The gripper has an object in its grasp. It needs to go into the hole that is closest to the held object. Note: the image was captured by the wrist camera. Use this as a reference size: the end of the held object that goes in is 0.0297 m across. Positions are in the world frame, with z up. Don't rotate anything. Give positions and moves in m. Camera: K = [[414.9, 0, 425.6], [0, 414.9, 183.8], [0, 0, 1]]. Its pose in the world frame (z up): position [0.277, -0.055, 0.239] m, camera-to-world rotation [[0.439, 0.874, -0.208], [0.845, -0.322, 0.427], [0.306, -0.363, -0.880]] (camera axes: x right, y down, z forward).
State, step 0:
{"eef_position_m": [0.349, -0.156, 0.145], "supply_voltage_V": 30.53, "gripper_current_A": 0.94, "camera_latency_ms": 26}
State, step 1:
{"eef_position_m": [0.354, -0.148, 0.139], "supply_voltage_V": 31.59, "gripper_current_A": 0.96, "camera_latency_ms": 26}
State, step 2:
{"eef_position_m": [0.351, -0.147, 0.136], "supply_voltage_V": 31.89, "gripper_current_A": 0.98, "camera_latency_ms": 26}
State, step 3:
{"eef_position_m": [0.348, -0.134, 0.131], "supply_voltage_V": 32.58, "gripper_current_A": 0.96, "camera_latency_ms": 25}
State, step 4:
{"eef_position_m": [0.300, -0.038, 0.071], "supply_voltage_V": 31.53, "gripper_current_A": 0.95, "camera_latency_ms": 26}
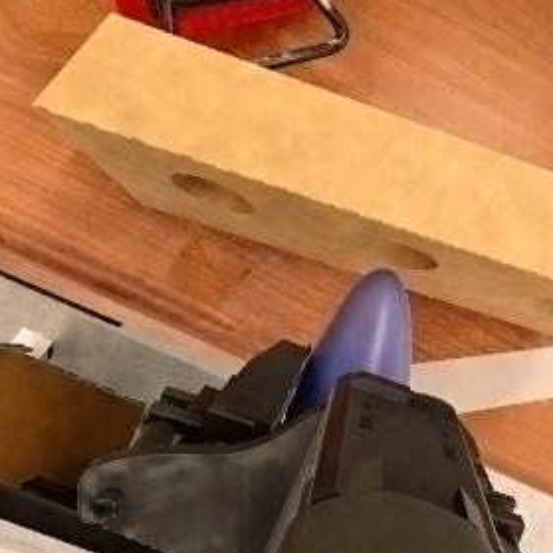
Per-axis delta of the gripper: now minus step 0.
[-0.049, 0.118, -0.074]
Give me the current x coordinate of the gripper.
0.300 m
